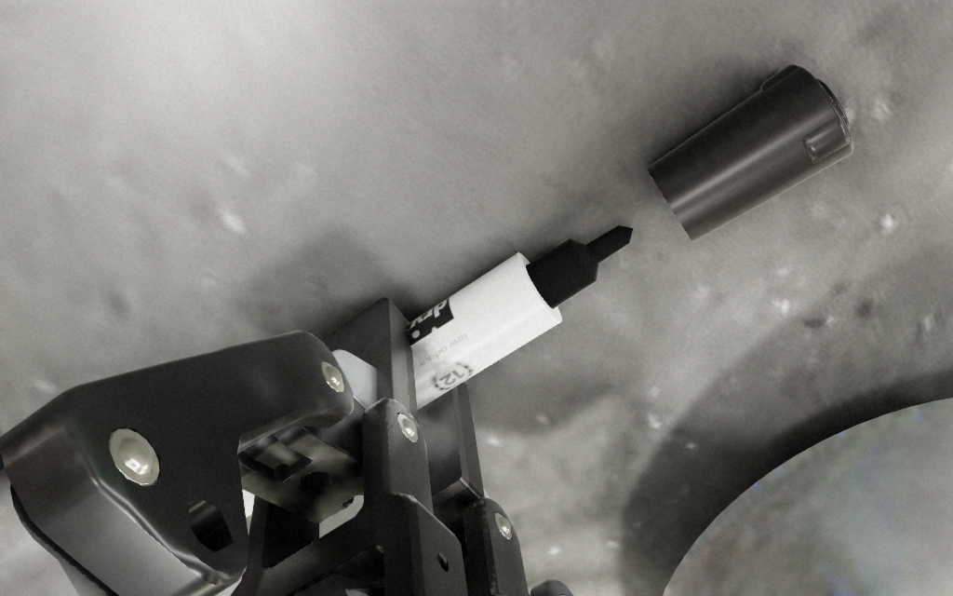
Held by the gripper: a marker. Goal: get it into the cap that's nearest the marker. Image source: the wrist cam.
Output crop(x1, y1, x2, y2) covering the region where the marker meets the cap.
crop(510, 110, 740, 340)
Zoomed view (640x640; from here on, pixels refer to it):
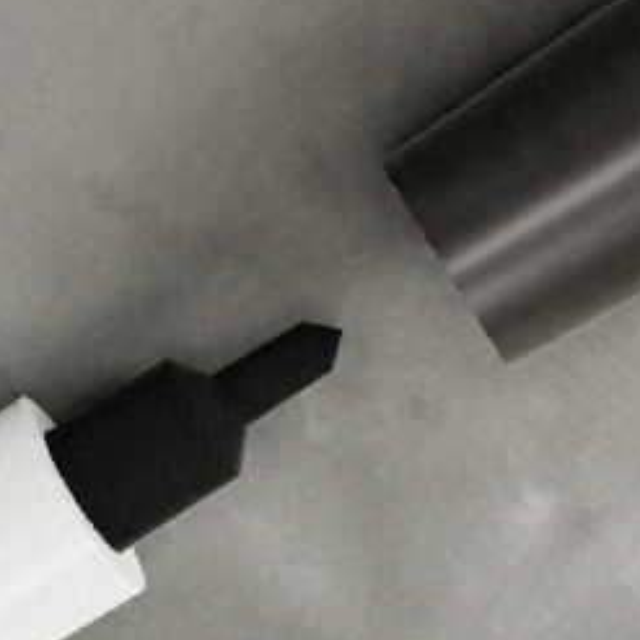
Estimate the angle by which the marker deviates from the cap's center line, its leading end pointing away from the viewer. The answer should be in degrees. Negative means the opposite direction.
0
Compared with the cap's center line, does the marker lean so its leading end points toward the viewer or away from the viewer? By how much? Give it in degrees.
0 degrees
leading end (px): x=343, y=329
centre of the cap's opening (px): x=443, y=265
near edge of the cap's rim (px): x=443, y=265
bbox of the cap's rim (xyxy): [400, 197, 485, 333]
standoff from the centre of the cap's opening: 8 mm
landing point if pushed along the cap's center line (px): x=444, y=267
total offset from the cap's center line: 2 mm
